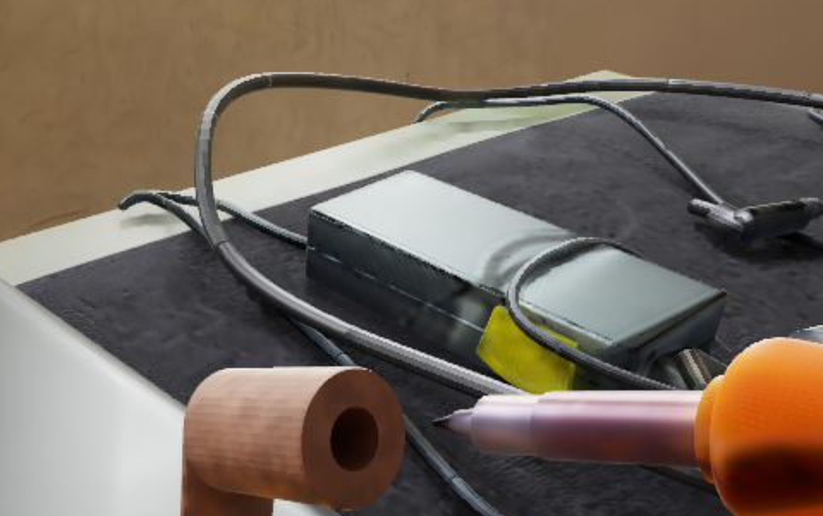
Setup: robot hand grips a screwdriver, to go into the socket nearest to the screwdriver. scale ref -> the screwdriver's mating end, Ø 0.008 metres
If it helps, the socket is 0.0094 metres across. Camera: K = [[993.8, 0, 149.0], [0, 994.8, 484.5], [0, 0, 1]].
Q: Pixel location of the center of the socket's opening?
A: (355, 439)

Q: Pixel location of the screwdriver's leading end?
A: (434, 423)

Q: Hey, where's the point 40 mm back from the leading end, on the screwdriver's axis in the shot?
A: (773, 432)

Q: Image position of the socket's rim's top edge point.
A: (357, 406)

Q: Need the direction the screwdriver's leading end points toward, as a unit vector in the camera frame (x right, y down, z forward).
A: [-0.60, -0.07, 0.79]

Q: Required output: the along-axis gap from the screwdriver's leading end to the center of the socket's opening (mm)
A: 16 mm

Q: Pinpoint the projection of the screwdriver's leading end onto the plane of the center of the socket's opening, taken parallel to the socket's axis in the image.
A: (346, 418)

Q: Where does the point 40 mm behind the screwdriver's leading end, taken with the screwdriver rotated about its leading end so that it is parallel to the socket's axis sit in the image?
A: (755, 439)

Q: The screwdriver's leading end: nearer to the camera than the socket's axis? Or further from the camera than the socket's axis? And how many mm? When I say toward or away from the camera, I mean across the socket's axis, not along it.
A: Nearer, 2 mm

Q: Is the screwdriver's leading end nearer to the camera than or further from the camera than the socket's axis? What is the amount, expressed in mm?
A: Nearer, 2 mm

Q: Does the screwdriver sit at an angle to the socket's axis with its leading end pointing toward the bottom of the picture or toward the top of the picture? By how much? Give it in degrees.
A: Down, 1°

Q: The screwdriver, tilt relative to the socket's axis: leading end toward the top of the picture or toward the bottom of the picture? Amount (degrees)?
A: Down, 1°

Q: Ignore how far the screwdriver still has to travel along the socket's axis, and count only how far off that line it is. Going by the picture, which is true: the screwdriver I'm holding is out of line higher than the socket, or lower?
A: higher

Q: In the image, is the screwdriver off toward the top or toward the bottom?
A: Top
